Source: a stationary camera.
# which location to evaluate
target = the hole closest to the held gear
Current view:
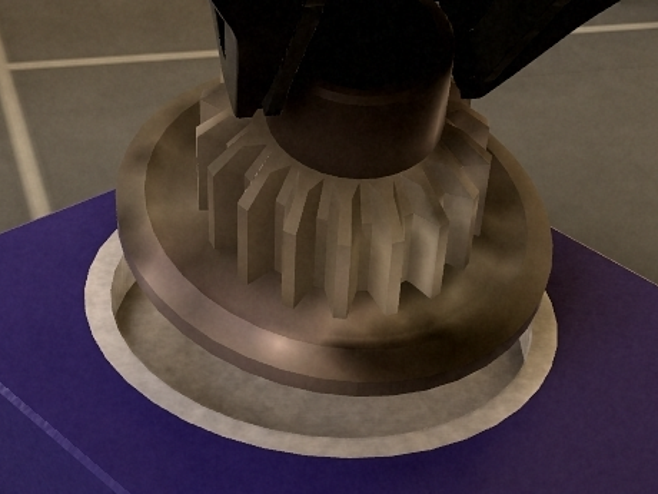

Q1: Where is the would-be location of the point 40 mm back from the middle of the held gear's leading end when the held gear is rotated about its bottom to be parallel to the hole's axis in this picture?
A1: (351, 29)
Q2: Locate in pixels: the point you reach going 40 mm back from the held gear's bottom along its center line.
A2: (362, 58)
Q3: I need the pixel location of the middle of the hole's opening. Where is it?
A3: (324, 296)
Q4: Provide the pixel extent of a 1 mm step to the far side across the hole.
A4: 3.0
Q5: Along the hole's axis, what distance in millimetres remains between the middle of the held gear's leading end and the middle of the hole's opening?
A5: 15.8 mm
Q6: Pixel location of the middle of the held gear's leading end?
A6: (335, 229)
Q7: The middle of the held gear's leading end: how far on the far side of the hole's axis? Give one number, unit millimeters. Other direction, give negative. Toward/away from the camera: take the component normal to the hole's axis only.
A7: -0.4
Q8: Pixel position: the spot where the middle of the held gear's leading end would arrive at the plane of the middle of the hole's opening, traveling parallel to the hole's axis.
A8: (330, 297)
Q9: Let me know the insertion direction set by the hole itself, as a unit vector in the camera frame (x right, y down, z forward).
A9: [-0.11, 0.78, 0.61]
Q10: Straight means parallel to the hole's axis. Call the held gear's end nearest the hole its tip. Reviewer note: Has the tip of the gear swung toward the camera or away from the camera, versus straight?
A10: The tip has swung 13° away from the camera.
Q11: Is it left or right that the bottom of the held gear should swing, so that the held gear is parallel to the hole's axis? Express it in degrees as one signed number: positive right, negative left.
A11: +3
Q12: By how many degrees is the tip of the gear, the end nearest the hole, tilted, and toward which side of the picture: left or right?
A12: 3° to the left
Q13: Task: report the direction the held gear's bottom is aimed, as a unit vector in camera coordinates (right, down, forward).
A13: [-0.16, 0.63, 0.76]
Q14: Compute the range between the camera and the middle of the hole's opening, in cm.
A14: 24.4 cm
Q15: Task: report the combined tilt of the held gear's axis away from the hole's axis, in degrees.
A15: 13 degrees
